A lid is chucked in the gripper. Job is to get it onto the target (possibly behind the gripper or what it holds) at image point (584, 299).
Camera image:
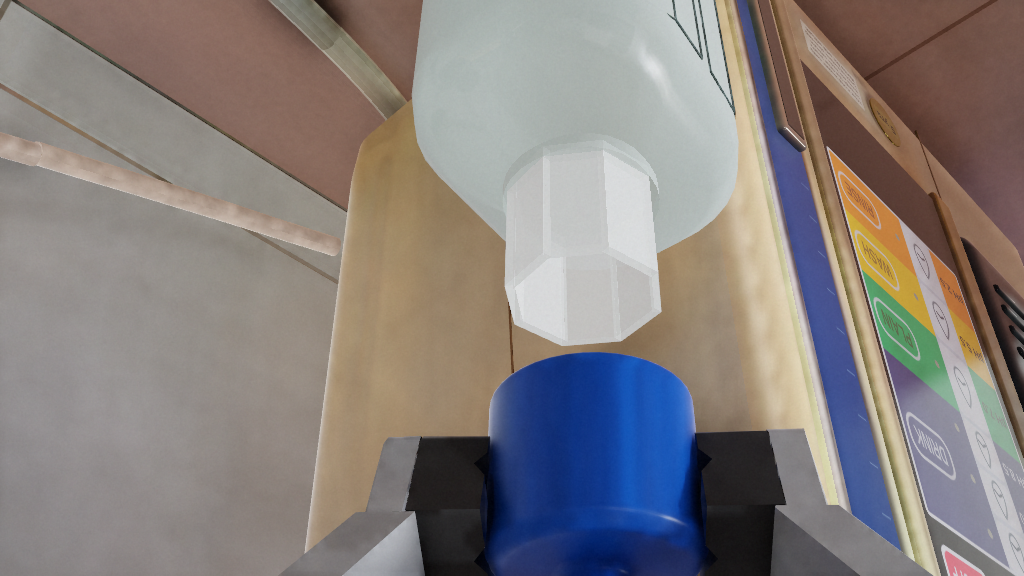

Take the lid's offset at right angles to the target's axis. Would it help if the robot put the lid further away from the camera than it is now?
No
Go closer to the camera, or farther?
Closer.
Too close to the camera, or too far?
Too far.
